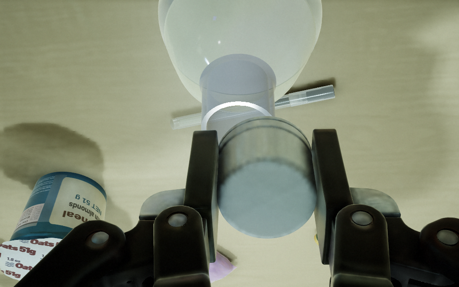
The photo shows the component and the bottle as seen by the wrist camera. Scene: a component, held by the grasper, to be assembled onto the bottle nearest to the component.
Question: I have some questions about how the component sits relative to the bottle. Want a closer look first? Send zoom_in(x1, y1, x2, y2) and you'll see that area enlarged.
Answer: zoom_in(150, 30, 380, 260)
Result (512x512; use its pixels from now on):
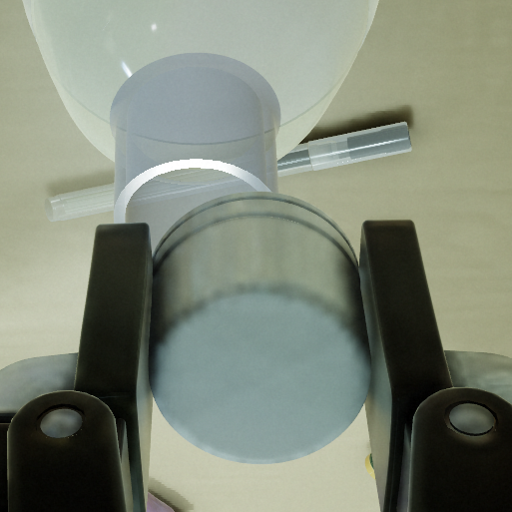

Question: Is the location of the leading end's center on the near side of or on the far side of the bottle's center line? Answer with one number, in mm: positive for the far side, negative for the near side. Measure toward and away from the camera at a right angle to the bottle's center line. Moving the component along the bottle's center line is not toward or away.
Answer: 6.3

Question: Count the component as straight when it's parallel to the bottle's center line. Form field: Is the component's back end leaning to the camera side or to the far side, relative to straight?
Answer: The back end leans 17.8° to the camera side.

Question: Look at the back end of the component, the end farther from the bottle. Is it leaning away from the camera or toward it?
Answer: Toward it

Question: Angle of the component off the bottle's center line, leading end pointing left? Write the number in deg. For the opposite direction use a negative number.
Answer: -0.5
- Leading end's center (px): [252, 283]
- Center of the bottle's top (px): [197, 221]
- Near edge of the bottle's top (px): [195, 158]
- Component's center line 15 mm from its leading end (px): [254, 340]
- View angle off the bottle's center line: 45.5 deg
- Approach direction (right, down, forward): [0.02, -0.73, 0.68]
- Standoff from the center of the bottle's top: 6.9 mm
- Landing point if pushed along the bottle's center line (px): [250, 249]
